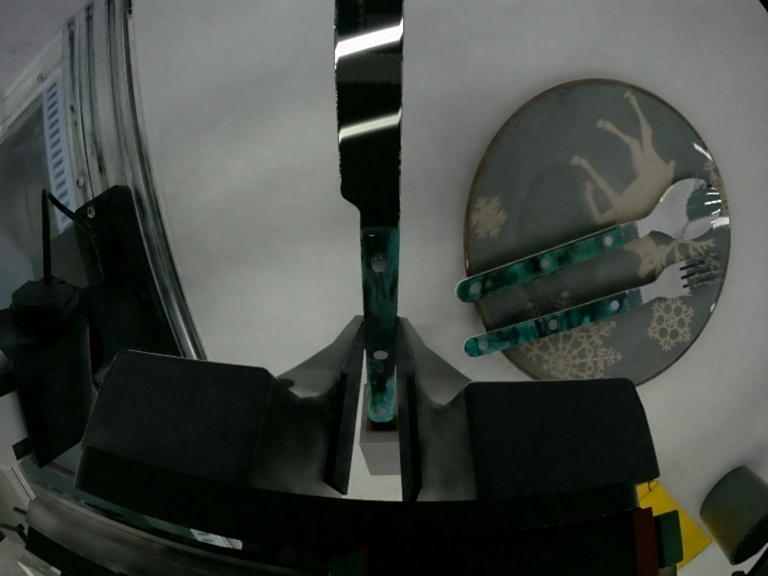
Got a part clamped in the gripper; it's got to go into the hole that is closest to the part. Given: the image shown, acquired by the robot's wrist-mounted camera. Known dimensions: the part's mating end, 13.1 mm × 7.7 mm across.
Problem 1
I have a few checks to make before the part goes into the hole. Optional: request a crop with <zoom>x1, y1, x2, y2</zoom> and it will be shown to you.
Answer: <zoom>300, 340, 420, 460</zoom>
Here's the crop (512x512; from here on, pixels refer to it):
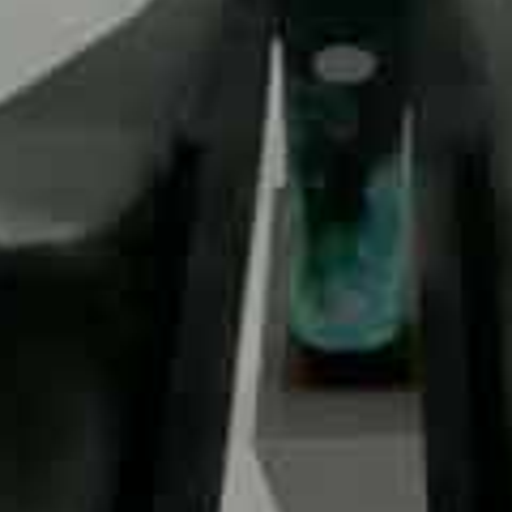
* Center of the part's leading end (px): (346, 327)
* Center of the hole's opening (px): (354, 357)
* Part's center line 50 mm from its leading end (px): (345, 91)
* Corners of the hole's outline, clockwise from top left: (299, 328), (412, 324), (411, 385), (295, 389)
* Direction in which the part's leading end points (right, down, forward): [0.00, 0.75, 0.66]
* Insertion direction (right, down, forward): [0.11, 0.79, 0.61]
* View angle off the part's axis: 29 degrees
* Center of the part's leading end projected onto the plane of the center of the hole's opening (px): (351, 349)
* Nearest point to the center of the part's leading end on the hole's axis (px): (349, 335)
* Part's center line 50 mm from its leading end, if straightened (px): (289, 69)
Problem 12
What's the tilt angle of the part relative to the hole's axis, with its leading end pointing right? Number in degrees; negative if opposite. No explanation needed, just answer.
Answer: -6
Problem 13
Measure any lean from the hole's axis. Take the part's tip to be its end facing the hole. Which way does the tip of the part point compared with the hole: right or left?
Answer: Left
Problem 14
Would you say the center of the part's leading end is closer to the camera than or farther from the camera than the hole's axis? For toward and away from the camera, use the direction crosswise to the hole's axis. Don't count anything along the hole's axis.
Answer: Farther
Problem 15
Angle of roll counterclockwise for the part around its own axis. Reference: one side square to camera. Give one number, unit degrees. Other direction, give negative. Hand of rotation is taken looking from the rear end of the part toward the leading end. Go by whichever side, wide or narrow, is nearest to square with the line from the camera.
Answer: -1
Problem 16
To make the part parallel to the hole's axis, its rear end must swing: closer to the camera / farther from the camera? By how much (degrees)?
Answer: Farther, 5 degrees
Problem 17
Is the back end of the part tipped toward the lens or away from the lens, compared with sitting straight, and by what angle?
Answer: Toward the lens, 5°
